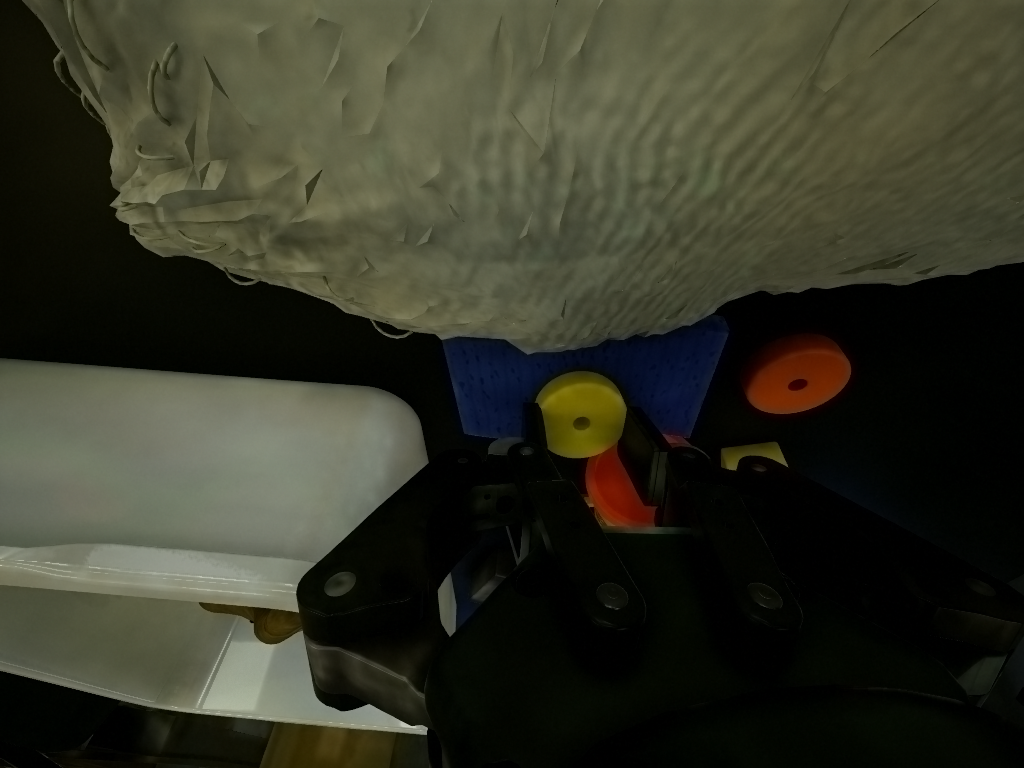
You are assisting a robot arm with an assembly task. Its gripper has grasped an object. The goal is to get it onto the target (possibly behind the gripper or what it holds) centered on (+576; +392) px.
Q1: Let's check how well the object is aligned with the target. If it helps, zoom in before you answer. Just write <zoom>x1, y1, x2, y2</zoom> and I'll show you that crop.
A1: <zoom>240, 50, 850, 660</zoom>
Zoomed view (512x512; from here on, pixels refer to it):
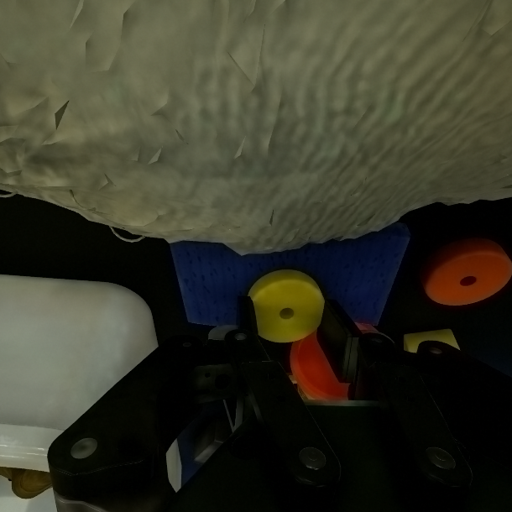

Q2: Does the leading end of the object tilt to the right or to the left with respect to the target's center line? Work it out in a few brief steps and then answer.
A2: Leading end at (283, 300)
10 mm back along its center line: (286, 312)
If it were straight, that would be at (283, 316)
The difference has a component of 2.9 px to the right
At about 2.17 px/mm, that's 2.9 / 2.17 = 1.3 mm
Its tail end leans asin(1.3 / 10) = 7° that way, so its leading end points to the left
Answer: Left

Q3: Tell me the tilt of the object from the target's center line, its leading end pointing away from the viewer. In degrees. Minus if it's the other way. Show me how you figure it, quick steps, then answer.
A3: If it were straight, the object would be seen about 49° from end-on
It's seen about 36° from end-on
Its tail end leans 49 - 36 = 13° toward the viewer, so its leading end points away from the viewer
Answer: 13

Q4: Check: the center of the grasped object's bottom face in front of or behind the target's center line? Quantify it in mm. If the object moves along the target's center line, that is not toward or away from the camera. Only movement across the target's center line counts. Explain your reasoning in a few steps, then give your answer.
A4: Leading end at (283, 300), target at (282, 287)
Gap along the axis ≈ 7.3 mm
Pushed straight on, it lands at (282, 289)
Its miss has a component of 2.2 px away from the viewer
Scale that way ≈ 1.37 px/mm
Offset = 2.2 / 1.37 = 1.6 mm
Answer: Behind, 1.6 mm

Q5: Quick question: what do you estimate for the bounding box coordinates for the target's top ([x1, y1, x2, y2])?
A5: [161, 229, 414, 328]

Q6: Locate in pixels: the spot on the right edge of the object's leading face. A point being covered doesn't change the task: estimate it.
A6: (320, 296)

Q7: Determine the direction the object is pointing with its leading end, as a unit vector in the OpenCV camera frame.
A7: [-0.02, -0.52, 0.86]

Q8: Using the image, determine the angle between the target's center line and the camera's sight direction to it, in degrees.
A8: 47°

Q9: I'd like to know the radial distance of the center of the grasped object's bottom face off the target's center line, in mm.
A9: 1.6 mm
